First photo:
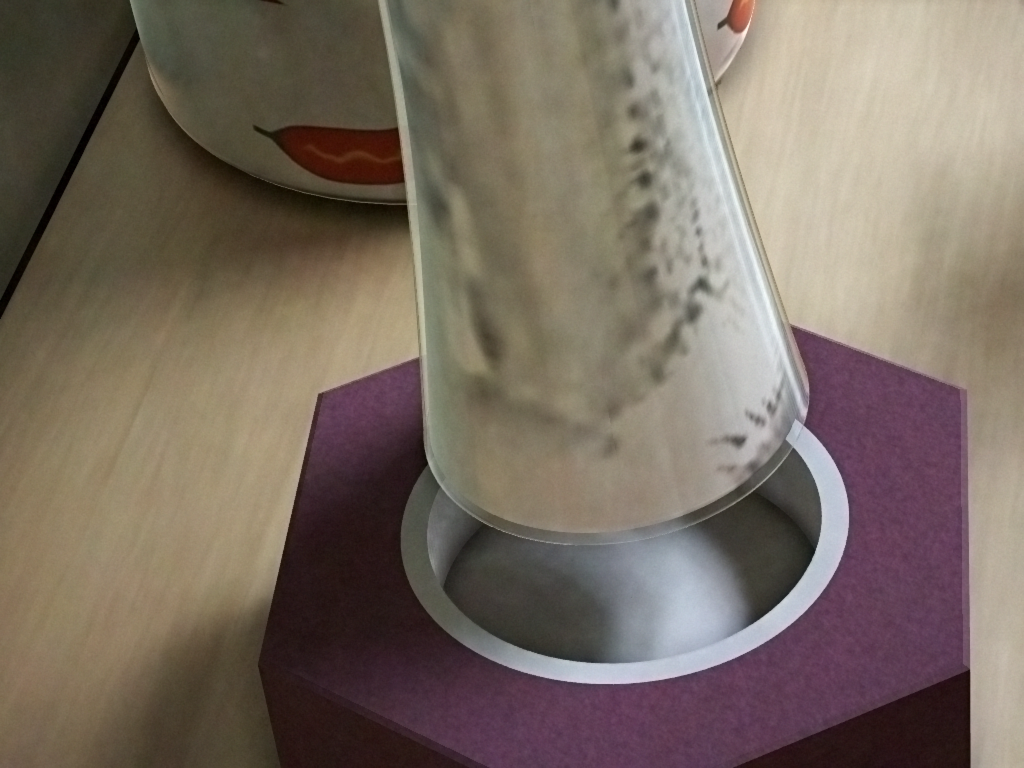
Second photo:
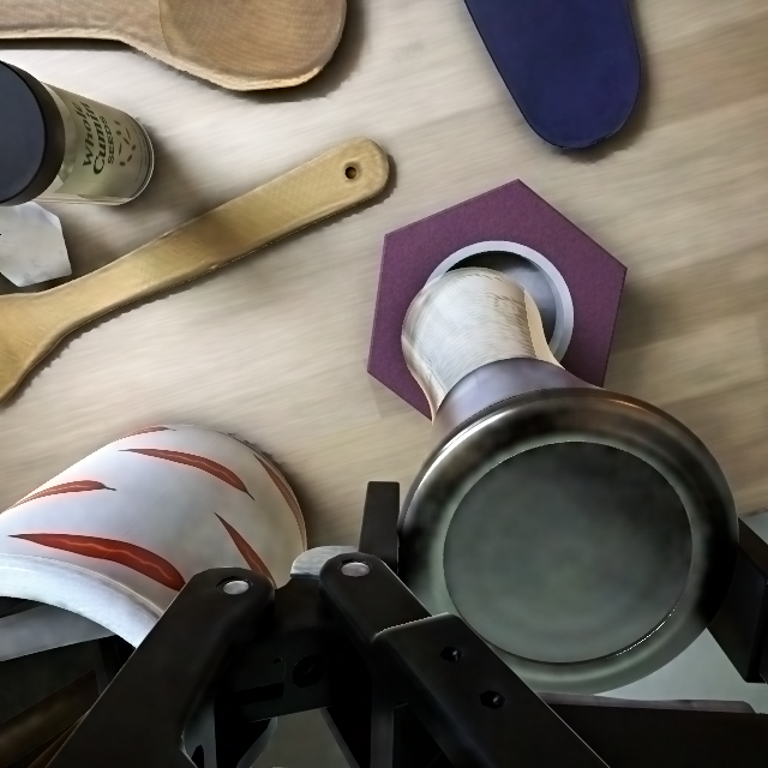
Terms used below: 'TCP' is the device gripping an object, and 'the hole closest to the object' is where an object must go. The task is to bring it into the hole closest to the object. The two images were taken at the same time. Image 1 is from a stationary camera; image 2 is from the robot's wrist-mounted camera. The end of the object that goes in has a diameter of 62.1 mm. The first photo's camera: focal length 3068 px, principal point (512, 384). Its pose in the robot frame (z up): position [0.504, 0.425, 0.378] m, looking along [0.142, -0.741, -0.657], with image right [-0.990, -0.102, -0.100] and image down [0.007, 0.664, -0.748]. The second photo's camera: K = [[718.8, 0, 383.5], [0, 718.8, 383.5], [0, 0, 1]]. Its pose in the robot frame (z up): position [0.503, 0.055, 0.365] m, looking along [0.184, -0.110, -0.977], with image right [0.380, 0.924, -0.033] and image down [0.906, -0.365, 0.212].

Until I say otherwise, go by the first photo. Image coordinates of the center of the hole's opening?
(623, 520)

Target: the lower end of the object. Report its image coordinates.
(616, 415)

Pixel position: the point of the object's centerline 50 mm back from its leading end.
(567, 164)

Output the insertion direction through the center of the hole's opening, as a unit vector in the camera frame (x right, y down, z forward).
[0.10, 0.75, 0.66]

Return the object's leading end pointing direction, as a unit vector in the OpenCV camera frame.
[0.17, 0.76, 0.63]

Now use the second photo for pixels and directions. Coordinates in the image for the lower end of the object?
(471, 337)

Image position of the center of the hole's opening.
(494, 321)

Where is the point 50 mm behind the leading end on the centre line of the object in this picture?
(484, 367)

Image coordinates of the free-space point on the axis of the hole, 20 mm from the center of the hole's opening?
(500, 327)

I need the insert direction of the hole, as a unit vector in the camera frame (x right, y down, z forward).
[0.03, -0.21, 0.98]

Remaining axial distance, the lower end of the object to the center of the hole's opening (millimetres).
11.0 mm

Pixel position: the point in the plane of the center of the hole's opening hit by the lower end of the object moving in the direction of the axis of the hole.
(469, 333)

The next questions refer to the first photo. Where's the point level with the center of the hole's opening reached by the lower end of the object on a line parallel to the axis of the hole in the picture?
(621, 466)

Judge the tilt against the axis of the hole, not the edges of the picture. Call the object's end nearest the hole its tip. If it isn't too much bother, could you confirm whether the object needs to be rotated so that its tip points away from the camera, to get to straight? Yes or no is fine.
Yes

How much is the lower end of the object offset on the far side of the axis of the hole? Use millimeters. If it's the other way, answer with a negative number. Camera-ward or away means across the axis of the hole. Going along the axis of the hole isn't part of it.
12.6

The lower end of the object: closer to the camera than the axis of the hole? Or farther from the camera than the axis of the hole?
Farther

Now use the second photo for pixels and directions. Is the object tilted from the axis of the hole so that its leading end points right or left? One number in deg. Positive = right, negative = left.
-1

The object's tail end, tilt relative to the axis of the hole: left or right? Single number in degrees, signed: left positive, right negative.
-1
